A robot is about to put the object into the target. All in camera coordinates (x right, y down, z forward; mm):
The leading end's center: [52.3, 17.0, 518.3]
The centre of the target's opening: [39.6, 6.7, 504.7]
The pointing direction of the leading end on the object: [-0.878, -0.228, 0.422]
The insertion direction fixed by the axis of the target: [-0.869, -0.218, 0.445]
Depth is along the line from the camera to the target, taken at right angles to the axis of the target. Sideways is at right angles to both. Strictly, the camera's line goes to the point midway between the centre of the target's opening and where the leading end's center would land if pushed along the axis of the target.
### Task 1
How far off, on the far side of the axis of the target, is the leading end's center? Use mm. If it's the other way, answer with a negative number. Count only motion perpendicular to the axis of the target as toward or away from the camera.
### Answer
18.8
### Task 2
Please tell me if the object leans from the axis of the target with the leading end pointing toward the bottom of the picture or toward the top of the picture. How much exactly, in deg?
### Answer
0°
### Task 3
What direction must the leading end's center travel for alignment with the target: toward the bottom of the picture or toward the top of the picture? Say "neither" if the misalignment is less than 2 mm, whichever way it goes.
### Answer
up
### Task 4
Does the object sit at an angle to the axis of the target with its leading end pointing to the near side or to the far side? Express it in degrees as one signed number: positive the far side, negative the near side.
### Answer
-1
